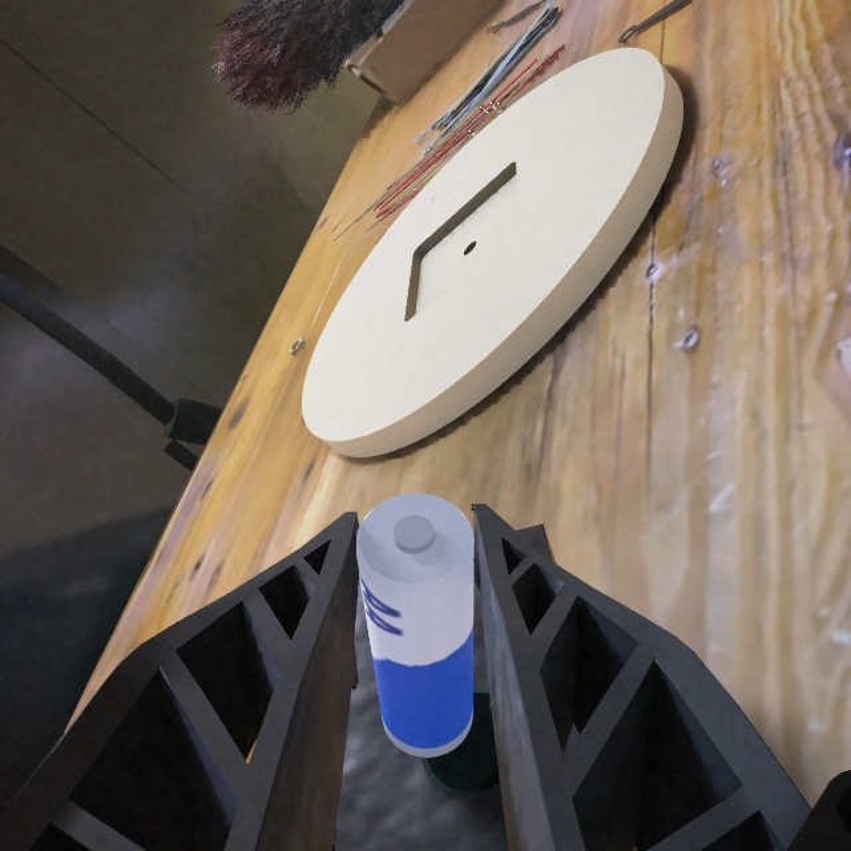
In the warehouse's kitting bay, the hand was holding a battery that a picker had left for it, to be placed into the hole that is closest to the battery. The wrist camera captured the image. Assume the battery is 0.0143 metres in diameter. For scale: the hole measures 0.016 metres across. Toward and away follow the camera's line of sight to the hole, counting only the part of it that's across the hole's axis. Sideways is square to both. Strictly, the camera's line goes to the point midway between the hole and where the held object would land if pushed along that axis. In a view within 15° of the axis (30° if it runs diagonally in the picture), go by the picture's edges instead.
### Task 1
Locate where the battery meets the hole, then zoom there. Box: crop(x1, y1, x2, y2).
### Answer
crop(200, 461, 590, 851)
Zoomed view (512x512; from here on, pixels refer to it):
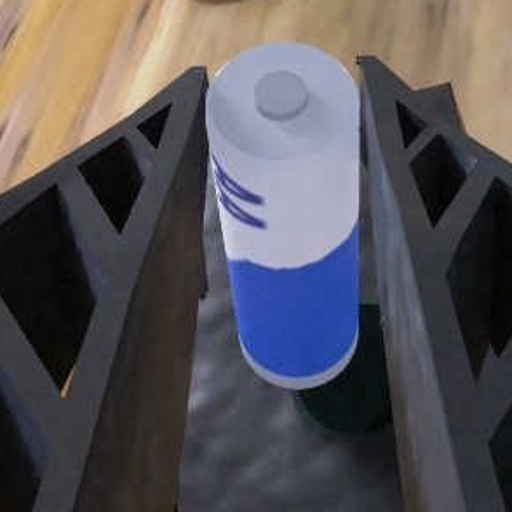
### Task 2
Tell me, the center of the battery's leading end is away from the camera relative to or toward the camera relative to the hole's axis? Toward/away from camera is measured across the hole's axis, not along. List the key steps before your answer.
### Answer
Leading end at (298, 334), hole at (359, 366)
Gap along the axis ≈ 2.2 mm
Pushed straight in, it lands at (303, 342)
Its miss has a component of 51.5 px away from the camera
Scale that way ≈ 7.57 px/mm
Offset = 51.5 / 7.57 = 6.8 mm
Final answer: away
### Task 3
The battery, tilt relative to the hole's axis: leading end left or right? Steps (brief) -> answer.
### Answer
Leading end at (298, 334)
30 mm back along its center line: (289, 205)
If it were straight, that would be at (218, 208)
The difference has a component of 61.6 px right
At about 9.74 px/mm, that's 61.6 / 9.74 = 6.3 mm
Its rear end leans asin(6.3 / 30) = 12° that way, so its leading end points left
Final answer: left
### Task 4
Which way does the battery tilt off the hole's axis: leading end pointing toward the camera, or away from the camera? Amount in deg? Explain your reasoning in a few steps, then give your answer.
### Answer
Leading end at (298, 334)
30 mm back along its center line: (289, 205)
If it were straight, that would be at (218, 208)
The difference has a component of 31.1 px toward the camera
At about 7.91 px/mm, that's 31.1 / 7.91 = 3.9 mm
Its rear end leans asin(3.9 / 30) = 7° that way, so its leading end points away from the camera
Final answer: away, 7°
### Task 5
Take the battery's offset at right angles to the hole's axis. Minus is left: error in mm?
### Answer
-4.2 mm
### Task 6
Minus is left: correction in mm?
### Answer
4.2 mm
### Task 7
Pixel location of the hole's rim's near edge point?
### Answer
(394, 421)
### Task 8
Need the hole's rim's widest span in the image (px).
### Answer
136 px
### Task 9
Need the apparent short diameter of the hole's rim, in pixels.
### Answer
124 px
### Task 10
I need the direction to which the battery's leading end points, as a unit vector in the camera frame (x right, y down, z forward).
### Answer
[0.04, 0.67, 0.74]
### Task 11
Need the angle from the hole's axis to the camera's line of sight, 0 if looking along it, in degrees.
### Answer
28°
